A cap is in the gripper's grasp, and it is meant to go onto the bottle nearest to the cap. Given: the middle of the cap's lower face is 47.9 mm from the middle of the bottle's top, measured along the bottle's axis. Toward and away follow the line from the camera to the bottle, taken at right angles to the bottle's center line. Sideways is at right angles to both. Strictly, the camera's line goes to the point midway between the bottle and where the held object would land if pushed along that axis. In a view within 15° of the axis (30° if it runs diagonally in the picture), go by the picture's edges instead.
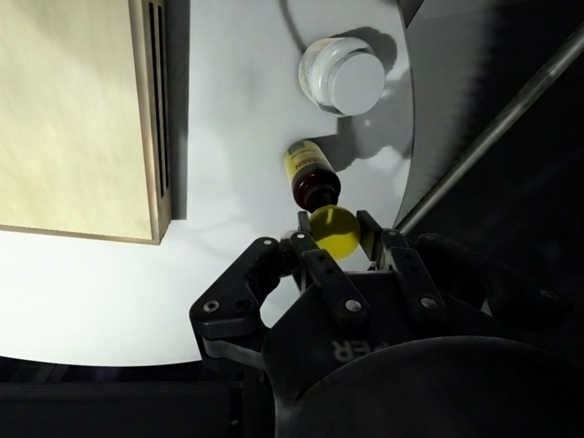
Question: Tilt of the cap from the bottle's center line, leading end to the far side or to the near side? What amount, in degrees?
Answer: Far side, 27.5°
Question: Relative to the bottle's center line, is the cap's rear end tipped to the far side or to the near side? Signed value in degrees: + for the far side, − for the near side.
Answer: -27.5
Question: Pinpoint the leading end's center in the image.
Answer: (330, 230)
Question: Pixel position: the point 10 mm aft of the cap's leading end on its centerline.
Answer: (333, 233)
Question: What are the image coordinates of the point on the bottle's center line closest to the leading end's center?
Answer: (336, 235)
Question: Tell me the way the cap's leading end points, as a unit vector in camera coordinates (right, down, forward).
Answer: [-0.02, -0.19, 0.98]
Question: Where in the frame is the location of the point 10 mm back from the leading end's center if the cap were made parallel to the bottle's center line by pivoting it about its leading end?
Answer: (334, 238)
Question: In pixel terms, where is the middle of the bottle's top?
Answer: (322, 202)
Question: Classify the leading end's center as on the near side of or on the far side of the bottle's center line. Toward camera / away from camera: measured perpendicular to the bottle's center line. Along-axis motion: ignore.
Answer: Near side
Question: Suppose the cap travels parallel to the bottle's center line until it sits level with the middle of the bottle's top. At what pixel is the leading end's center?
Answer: (316, 197)
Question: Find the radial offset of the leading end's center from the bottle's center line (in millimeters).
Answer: 8.4 mm
